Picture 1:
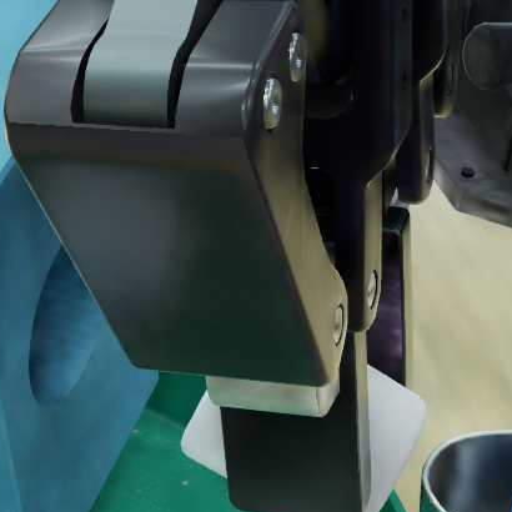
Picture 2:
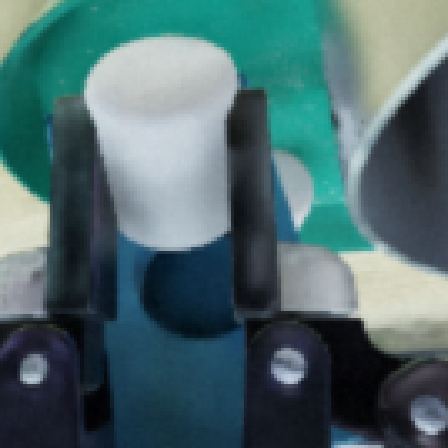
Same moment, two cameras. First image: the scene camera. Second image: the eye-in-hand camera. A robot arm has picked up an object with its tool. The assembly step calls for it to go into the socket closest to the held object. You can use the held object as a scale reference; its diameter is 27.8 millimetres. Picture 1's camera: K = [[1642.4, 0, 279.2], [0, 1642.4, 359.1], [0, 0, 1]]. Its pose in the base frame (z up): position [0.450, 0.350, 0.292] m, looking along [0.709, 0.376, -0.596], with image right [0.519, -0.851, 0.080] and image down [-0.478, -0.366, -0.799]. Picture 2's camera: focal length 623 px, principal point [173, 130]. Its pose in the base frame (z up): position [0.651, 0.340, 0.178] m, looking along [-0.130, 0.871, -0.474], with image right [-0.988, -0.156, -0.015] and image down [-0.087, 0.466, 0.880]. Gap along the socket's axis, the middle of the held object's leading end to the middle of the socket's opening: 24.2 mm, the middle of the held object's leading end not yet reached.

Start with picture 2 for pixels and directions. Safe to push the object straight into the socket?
Not yet. Swing the object's tail end 22° to the near side, pivoting on its leading end. Shift the object 3.0 mm right and 7.7 mm to the near side. Then push it straight in.
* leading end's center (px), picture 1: [217, 374]
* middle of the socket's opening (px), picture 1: [71, 313]
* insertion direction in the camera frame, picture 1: [-0.94, -0.25, 0.21]
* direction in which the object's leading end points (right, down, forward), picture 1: [-0.86, -0.50, -0.06]
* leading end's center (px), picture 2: [177, 201]
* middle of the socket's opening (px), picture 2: [199, 269]
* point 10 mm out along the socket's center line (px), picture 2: [198, 256]
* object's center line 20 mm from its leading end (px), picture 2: [167, 127]
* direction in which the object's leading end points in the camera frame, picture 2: [0.10, 0.76, 0.64]
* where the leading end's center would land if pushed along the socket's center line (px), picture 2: [183, 239]
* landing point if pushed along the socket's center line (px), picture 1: [81, 337]
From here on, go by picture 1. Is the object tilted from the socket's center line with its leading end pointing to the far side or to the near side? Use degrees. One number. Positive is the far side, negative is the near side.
-16
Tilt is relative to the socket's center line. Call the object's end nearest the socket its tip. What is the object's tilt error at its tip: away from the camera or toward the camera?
The tip is off by 16° toward the camera.
